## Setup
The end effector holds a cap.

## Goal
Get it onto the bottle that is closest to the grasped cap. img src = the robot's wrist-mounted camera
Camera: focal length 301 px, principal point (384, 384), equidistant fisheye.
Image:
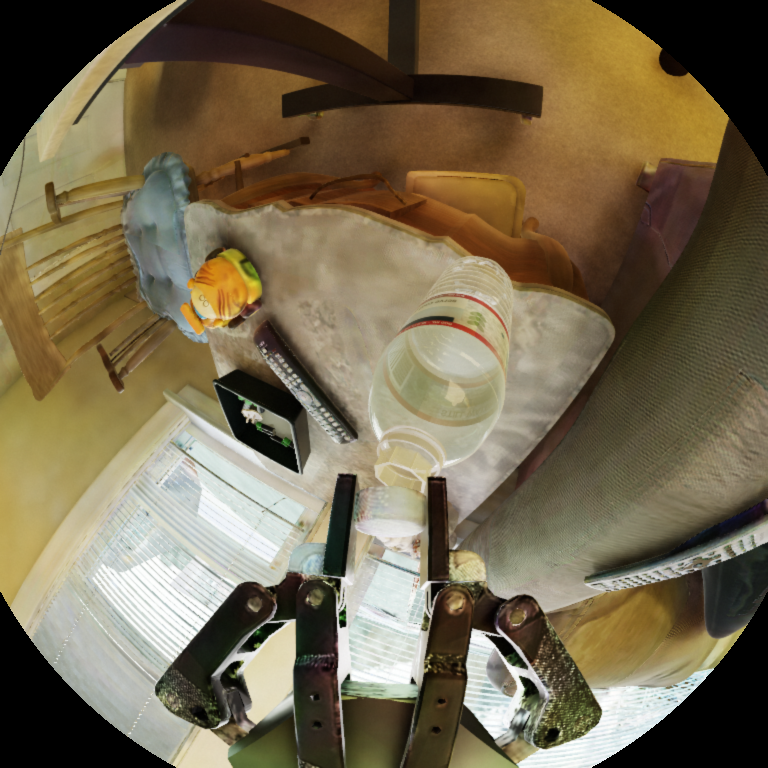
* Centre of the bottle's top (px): (399, 479)
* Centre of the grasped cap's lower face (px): (390, 500)
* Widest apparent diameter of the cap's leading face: 75 px
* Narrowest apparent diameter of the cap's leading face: 28 px
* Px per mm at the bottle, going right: 2.7
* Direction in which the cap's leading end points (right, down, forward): [0.05, -0.71, 0.70]
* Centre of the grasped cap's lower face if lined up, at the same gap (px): (390, 499)
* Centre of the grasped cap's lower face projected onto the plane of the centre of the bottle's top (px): (399, 480)
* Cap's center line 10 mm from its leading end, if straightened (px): (379, 524)
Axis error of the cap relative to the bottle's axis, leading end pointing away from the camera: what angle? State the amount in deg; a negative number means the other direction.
-0.5
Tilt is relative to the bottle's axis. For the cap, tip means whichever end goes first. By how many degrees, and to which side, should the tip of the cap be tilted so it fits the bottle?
20.1° to the right
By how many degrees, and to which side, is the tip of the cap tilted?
20.1° to the left
